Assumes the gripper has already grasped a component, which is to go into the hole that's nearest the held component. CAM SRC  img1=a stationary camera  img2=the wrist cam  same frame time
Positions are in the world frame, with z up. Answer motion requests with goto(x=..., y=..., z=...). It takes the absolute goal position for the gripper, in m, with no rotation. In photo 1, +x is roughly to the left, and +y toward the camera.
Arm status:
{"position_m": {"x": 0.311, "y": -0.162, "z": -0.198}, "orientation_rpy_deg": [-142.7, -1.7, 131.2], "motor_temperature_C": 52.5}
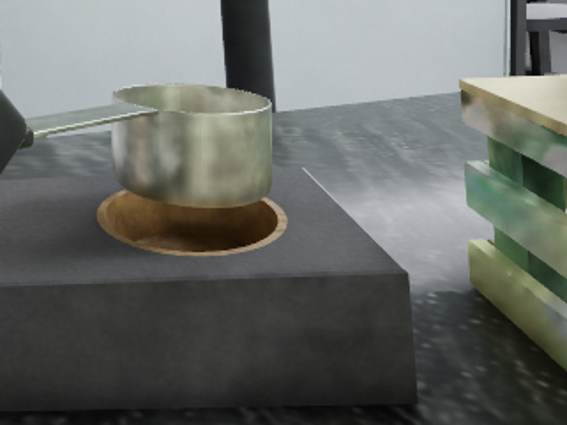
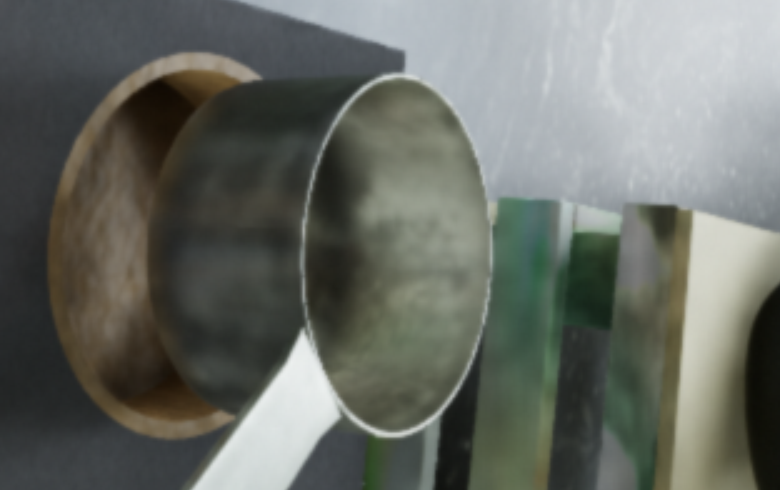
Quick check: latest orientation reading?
[-142.7, -1.7, 131.2]

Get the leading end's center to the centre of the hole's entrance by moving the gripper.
goto(x=0.312, y=-0.162, z=-0.206)

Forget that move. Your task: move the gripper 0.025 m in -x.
goto(x=0.286, y=-0.162, z=-0.198)
